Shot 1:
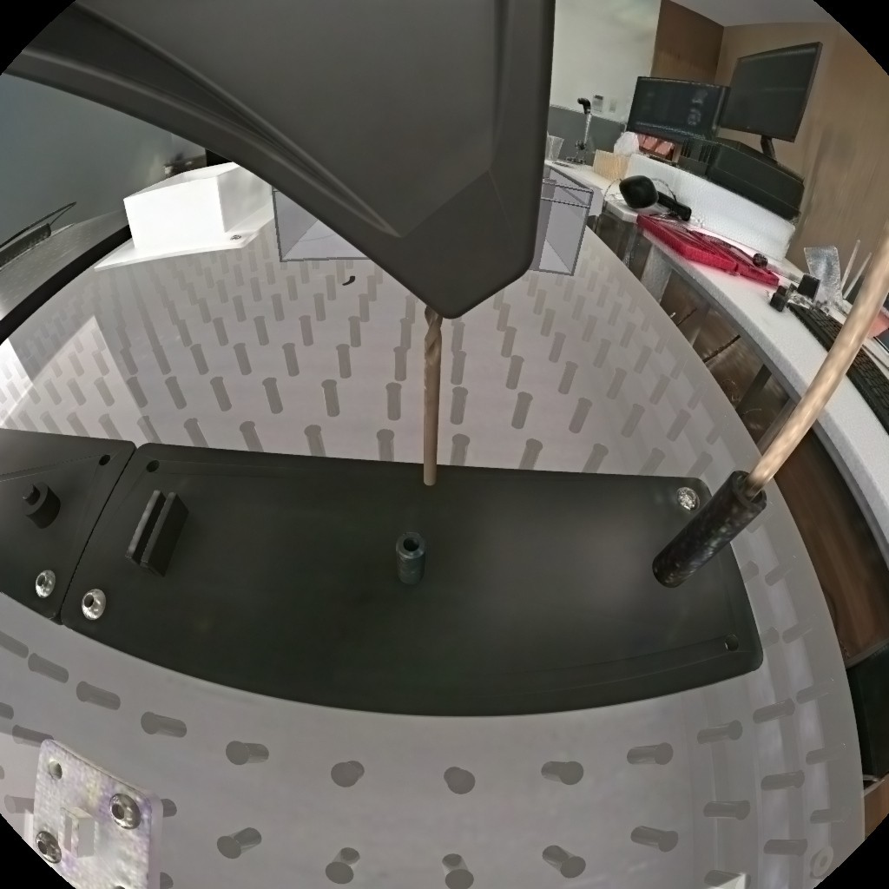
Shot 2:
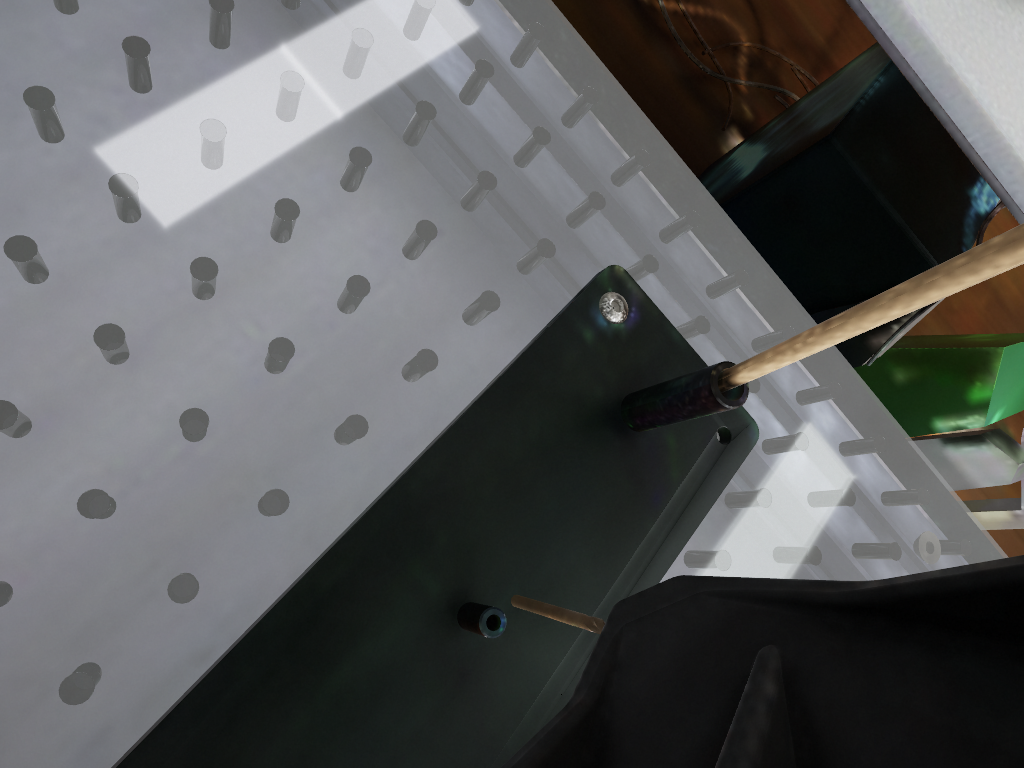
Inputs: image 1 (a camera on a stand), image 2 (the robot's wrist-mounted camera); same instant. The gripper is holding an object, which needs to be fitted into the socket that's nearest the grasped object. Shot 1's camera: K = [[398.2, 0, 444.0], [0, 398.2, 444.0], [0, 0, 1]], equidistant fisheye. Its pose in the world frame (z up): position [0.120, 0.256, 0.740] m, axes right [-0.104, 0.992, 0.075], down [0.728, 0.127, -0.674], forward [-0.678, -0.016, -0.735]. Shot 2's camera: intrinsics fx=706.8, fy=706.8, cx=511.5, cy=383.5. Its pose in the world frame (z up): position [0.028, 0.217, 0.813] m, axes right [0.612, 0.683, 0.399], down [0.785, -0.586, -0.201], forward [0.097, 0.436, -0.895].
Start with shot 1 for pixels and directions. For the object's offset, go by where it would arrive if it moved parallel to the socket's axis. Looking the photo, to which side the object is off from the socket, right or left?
Right
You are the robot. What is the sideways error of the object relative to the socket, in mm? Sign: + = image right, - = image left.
+3.1 mm
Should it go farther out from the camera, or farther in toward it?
Farther in toward the camera, 5.1 mm.
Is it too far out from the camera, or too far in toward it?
Too far out from the camera, 5.1 mm.
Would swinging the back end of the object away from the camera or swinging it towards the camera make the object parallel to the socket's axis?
Away
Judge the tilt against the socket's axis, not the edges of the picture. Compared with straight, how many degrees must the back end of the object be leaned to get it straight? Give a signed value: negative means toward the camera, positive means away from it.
+2°
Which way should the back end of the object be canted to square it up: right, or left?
It should be canted right.
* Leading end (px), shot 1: (429, 481)
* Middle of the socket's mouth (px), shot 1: (411, 544)
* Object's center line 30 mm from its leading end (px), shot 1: (432, 349)
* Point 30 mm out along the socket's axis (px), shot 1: (412, 450)
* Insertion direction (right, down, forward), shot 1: [-0.07, 0.67, 0.74]
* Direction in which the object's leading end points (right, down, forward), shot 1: [-0.04, 0.65, 0.76]
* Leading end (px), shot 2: (515, 600)
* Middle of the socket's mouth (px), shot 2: (493, 622)
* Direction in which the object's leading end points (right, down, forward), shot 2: [-0.40, 0.15, 0.90]
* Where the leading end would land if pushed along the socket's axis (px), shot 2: (486, 595)
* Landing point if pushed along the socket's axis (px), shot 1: (426, 524)
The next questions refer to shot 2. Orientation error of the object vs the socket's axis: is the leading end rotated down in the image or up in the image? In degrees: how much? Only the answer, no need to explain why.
Up, 3°
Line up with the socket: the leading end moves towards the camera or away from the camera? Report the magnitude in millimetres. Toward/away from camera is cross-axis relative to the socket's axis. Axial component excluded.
Away, 3.0 mm
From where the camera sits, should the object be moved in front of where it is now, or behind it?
behind
